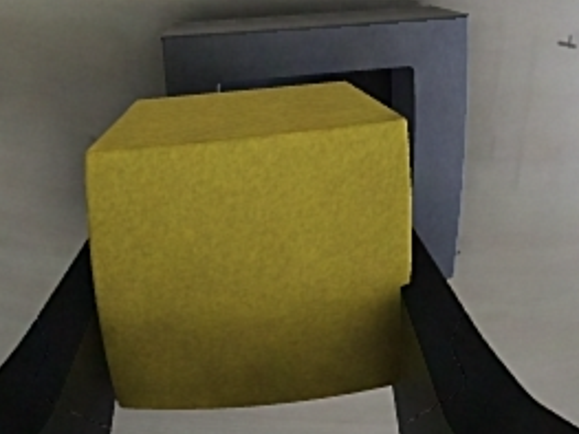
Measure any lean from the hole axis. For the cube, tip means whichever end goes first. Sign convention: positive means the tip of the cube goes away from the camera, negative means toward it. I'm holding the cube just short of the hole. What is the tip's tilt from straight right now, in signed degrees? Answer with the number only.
5

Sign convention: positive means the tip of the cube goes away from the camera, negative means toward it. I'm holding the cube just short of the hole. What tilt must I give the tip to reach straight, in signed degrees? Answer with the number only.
-5

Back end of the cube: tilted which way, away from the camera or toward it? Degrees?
Toward the camera, 5°

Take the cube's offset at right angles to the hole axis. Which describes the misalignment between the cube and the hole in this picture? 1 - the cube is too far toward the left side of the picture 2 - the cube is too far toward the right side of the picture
1

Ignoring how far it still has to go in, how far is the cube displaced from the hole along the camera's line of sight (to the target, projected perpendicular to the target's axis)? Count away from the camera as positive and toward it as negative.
-8.3 mm

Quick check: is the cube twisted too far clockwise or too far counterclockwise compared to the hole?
counterclockwise

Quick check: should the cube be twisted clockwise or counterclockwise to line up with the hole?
clockwise

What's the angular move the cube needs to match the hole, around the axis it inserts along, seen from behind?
2 degrees clockwise
